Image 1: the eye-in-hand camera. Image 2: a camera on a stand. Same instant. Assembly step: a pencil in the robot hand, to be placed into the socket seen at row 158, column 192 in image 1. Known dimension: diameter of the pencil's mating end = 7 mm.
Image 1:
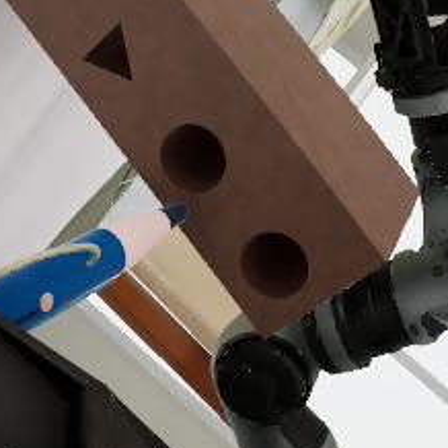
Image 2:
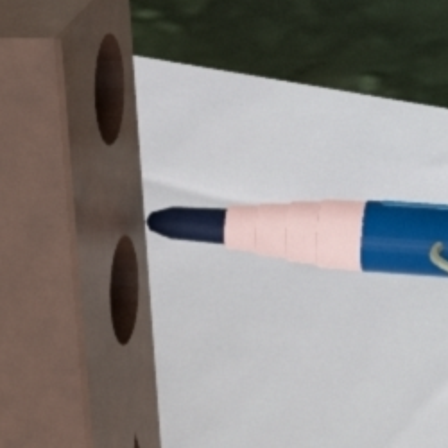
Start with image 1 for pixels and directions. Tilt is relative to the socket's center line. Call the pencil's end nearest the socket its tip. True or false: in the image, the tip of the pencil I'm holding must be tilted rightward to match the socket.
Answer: False
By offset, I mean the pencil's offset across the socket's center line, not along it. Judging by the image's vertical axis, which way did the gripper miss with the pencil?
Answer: Down
